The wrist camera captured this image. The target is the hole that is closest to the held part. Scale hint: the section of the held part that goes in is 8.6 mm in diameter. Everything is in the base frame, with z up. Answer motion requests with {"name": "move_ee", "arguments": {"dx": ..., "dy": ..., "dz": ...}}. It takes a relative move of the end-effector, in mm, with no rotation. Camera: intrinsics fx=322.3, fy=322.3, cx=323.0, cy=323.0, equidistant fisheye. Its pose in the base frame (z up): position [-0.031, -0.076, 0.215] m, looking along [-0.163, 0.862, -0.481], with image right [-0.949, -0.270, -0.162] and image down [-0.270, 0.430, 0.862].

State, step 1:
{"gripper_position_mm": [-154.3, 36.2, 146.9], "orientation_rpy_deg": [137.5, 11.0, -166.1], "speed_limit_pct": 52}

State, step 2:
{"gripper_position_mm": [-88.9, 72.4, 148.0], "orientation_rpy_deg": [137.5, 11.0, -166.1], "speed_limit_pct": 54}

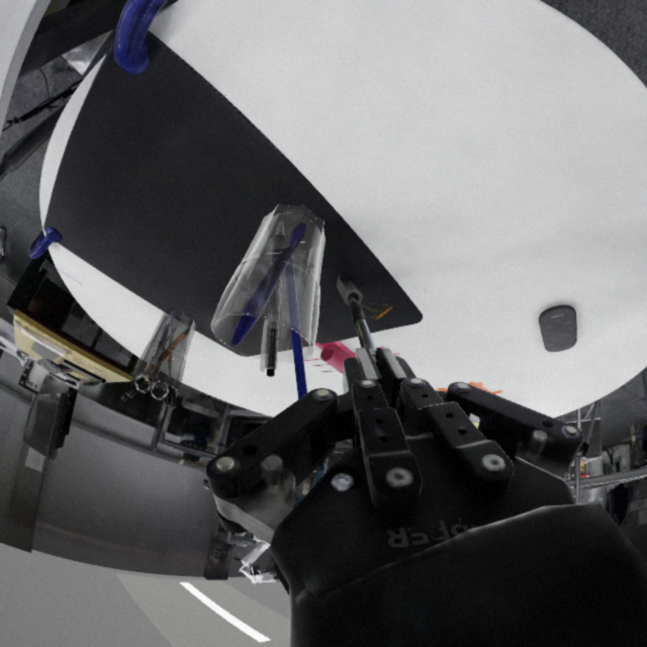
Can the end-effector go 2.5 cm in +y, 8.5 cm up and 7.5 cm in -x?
{"name": "move_ee", "arguments": {"dx": -75.0, "dy": 25.0, "dz": 85.0}}
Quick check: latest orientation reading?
[137.5, 11.0, -166.1]
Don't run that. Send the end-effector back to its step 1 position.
{"name": "move_ee", "arguments": {"dx": -65.4, "dy": -36.2, "dz": -1.1}}
